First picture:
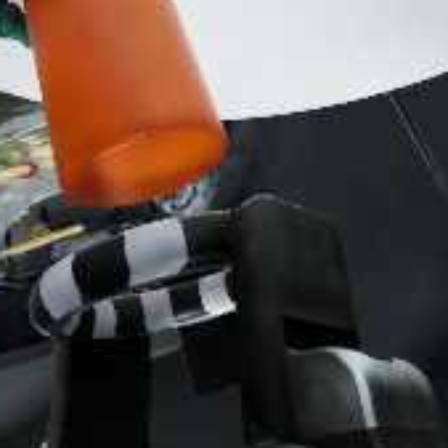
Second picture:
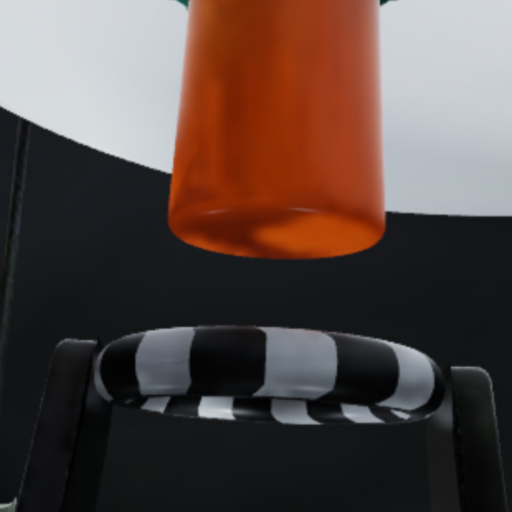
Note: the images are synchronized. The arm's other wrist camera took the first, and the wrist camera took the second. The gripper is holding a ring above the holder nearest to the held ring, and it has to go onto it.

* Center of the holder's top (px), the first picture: [148, 175]
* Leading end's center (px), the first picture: [172, 258]
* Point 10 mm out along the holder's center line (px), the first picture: [160, 214]
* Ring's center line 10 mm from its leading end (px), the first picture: [181, 303]
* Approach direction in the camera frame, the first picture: [-0.31, -0.87, 0.39]
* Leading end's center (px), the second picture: [271, 353]
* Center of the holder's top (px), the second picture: [275, 242]
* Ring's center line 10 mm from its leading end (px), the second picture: [268, 411]
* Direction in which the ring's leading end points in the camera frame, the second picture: [0.06, -0.93, 0.35]
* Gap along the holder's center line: 20 mm
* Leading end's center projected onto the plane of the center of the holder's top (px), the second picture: [275, 241]
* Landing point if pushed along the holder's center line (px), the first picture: [148, 175]

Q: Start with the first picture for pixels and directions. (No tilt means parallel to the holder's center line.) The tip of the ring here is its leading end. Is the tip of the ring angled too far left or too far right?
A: Too far right

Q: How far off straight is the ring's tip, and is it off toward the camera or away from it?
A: 2°, away from the camera

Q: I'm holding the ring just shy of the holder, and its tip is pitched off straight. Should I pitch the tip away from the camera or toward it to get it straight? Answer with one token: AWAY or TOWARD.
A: TOWARD

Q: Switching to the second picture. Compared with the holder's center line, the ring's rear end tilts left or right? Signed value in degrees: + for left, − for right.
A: +1

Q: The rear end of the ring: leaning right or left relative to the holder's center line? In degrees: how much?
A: 1° left

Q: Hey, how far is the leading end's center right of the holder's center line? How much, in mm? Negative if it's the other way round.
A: 0
